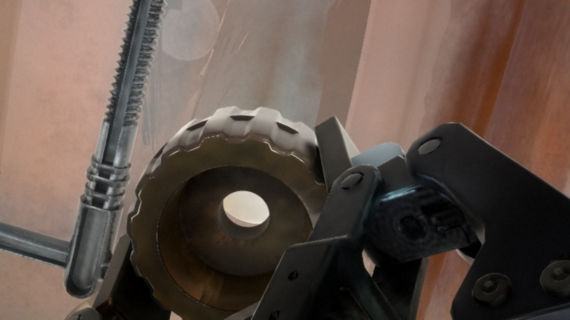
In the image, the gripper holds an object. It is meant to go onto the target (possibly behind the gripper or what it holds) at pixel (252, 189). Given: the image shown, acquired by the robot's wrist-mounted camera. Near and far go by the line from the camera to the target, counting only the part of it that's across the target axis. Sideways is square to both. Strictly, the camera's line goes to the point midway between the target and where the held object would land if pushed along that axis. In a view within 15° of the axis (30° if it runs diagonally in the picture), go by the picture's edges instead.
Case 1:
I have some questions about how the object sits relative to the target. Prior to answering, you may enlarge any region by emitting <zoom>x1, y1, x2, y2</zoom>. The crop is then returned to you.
<zoom>170, 20, 470, 320</zoom>
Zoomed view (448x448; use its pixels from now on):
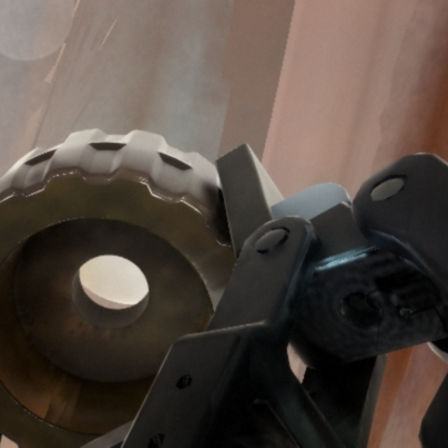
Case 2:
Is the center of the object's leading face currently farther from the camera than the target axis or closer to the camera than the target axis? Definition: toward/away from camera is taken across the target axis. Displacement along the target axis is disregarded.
Farther
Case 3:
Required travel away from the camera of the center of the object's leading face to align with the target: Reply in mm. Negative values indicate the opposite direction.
-2.5
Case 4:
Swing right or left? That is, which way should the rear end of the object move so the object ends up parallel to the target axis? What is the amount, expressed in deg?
Left, 1°
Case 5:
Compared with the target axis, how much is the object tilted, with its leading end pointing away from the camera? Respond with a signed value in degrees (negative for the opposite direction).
+5
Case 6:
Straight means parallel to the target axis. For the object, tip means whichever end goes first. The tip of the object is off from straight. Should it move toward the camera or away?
toward
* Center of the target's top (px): [124, 253]
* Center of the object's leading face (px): [116, 273]
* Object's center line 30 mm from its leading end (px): [98, 326]
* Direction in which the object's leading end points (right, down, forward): [0.05, -0.25, 0.97]
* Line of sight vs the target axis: 23°
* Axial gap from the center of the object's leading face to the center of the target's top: 5.3 mm
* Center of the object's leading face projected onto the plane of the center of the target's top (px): [120, 263]
